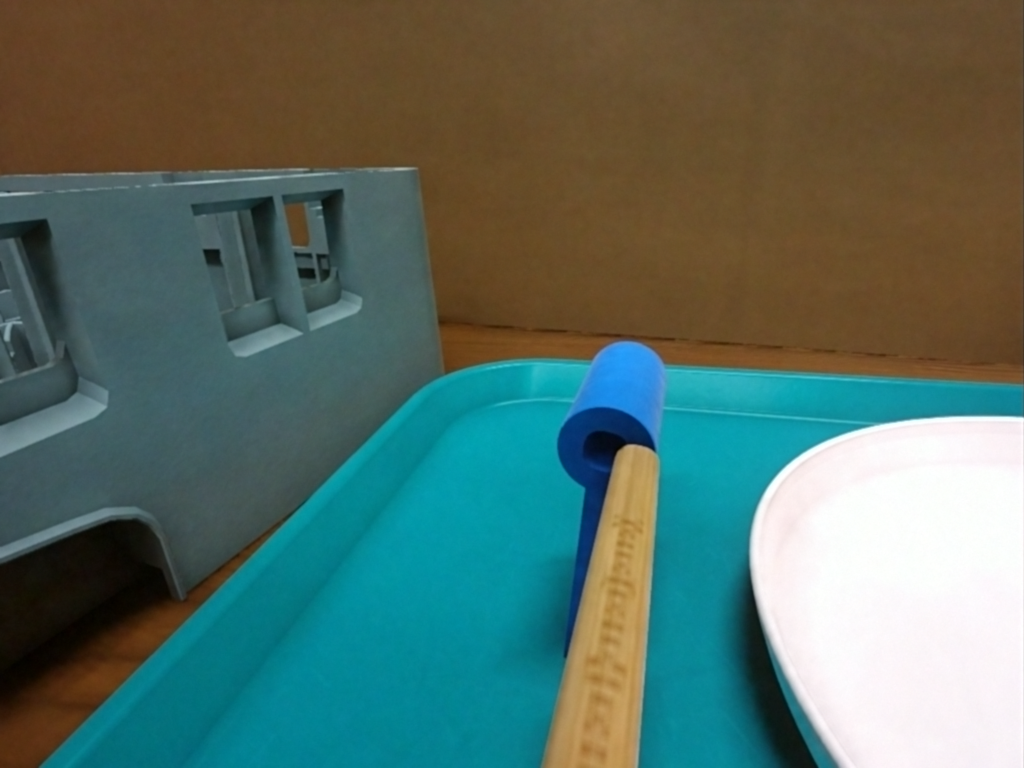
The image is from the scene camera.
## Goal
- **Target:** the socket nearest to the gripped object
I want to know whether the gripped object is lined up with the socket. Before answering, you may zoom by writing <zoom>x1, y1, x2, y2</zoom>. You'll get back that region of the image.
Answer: <zoom>530, 320, 770, 560</zoom>
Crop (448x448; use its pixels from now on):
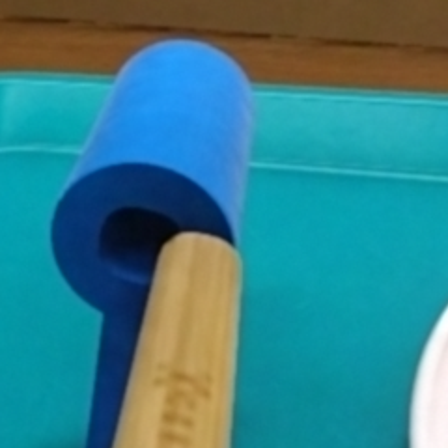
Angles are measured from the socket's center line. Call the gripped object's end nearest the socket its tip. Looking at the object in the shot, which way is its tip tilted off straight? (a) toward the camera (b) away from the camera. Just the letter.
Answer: b
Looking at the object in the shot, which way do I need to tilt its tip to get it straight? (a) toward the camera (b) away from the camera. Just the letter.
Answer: a
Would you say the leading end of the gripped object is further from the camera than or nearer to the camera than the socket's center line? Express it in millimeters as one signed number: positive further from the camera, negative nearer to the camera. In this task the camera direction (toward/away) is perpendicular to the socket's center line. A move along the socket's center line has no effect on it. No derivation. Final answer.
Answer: -4
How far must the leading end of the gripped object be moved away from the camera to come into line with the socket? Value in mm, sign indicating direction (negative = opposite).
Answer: 4
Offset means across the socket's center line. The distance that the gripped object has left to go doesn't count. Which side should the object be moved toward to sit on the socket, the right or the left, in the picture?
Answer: left
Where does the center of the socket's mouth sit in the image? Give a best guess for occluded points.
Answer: [140, 246]
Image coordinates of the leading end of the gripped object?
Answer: [199, 265]
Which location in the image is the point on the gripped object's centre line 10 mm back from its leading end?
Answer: [190, 324]
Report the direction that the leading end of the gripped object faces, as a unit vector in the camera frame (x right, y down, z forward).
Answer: [0.27, -0.34, 0.90]
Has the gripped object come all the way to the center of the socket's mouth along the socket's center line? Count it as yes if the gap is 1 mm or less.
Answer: no
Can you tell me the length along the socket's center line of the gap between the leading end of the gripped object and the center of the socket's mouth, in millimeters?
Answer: 8
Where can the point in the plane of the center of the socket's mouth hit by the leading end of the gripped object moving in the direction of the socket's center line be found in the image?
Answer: [207, 223]
